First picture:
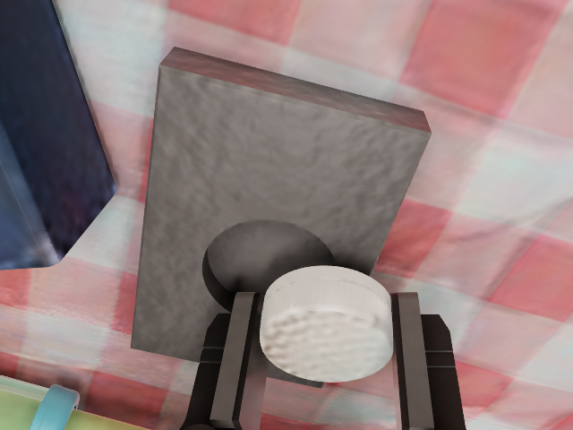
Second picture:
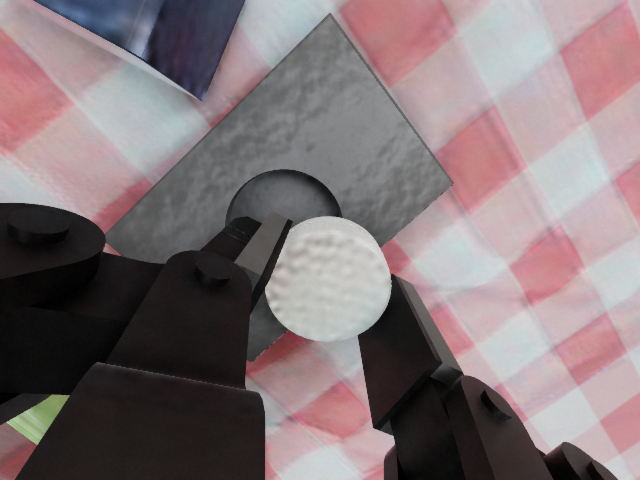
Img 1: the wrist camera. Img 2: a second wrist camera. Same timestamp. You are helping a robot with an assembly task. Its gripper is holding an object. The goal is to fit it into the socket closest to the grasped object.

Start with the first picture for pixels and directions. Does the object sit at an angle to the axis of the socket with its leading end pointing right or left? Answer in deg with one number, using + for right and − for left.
1
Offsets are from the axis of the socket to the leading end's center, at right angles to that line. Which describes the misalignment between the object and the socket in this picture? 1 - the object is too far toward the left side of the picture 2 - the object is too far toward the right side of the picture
2
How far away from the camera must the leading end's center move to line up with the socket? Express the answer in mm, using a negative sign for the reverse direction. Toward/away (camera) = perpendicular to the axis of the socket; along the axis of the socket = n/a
-1
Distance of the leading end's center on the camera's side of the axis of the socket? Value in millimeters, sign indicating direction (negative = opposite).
-1
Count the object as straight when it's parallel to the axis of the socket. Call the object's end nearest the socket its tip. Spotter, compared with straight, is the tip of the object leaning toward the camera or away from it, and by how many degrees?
Toward the camera, 10°
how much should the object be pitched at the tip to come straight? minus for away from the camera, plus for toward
-10°
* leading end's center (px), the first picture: [327, 307]
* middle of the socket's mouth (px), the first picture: [269, 275]
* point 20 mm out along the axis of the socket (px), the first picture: [262, 324]
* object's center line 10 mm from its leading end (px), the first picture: [326, 338]
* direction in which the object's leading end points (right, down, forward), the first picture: [0.09, -0.68, 0.72]
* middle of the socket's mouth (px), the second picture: [285, 229]
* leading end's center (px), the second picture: [327, 270]
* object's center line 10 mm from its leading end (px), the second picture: [327, 285]
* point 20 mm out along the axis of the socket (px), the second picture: [284, 243]
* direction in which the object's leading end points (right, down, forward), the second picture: [0.01, -0.34, 0.94]
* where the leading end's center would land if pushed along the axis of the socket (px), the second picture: [323, 260]
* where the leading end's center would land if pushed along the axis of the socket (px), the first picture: [327, 283]
